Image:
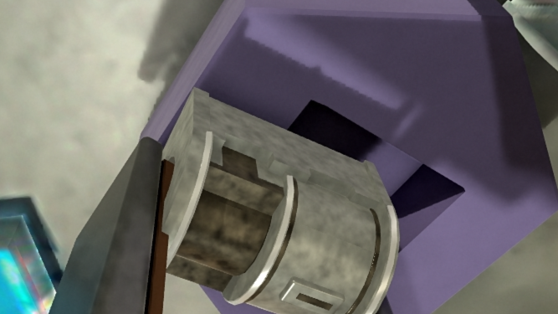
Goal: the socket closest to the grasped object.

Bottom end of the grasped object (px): [251, 186]
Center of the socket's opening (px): [343, 199]
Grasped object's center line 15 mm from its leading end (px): [257, 234]
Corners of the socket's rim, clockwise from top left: [313, 96], [467, 189], [367, 282], [224, 208]
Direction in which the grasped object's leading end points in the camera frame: [-0.01, -0.57, 0.82]
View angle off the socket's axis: 37°
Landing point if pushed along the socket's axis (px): [250, 171]
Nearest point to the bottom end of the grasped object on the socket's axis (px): [346, 214]
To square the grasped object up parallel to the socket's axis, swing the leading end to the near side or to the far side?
Near side
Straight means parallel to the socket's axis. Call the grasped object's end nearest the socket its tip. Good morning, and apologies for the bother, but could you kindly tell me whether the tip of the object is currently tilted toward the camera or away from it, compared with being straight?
Away
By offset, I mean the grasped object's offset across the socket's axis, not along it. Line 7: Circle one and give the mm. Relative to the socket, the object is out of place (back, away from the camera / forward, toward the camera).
Forward, toward the camera, 10 mm
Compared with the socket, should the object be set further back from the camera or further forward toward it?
Further back
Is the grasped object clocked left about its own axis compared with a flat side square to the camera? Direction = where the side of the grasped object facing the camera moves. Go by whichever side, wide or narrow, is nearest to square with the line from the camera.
No
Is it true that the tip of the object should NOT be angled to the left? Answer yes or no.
yes
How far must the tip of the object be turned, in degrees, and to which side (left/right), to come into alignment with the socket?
4 degrees, right
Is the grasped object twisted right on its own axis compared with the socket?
No
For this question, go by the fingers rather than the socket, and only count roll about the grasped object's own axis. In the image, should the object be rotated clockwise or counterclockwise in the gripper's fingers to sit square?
clockwise
